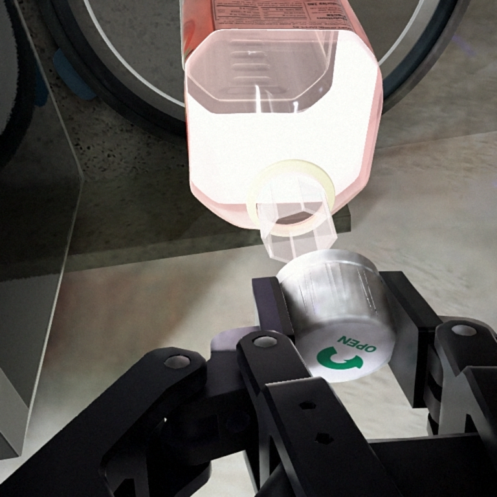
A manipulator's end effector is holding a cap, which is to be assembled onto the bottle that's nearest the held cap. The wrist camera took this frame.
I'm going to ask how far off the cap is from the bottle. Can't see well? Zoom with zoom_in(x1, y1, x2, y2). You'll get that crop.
zoom_in(180, 130, 450, 400)
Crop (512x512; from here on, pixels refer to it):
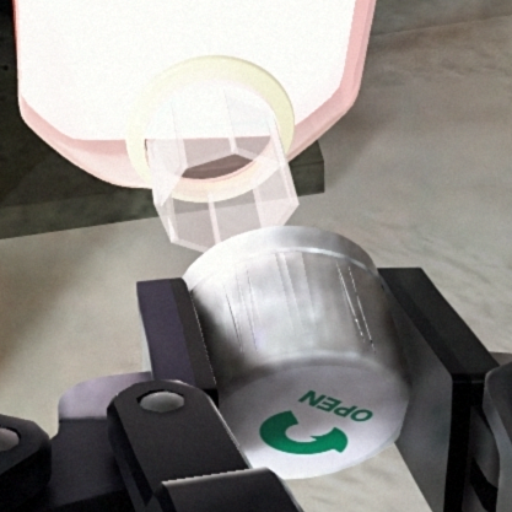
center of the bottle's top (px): (227, 204)
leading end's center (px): (274, 295)
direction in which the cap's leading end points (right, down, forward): [-0.07, -0.71, 0.70]
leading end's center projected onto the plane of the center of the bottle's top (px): (245, 170)
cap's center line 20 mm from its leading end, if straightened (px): (297, 399)

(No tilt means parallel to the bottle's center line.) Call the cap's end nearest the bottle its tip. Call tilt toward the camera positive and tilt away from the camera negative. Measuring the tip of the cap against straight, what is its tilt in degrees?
+3°

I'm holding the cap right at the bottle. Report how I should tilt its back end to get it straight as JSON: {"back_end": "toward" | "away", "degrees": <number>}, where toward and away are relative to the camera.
{"back_end": "toward", "degrees": 3}

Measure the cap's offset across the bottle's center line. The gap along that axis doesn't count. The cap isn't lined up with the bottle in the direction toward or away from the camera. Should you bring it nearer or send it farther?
Farther

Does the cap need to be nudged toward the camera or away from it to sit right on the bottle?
Away from it
